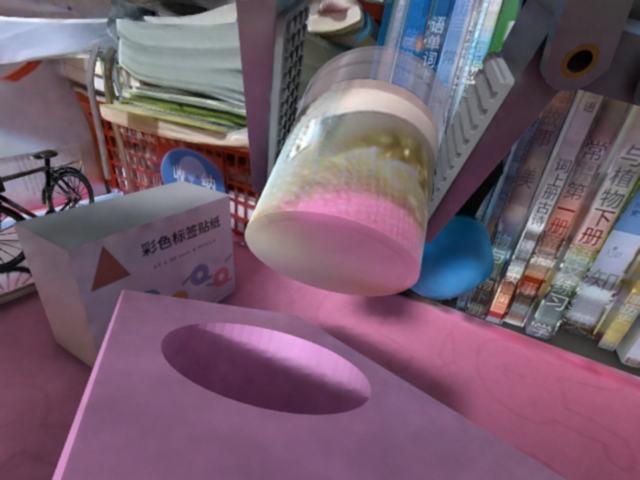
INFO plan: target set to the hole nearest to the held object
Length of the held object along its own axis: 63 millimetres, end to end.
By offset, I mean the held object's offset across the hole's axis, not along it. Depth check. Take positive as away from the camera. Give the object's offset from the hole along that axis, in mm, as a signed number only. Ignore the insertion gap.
+7.2
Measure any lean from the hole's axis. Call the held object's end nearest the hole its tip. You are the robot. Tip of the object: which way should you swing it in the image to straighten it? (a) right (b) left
a
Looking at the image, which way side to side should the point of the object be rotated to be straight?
Right
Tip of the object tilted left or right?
Left
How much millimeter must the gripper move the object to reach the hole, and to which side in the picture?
9.1 mm to the left
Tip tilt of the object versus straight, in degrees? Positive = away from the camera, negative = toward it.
-21°
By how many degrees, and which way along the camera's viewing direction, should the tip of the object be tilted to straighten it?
21° away from the camera
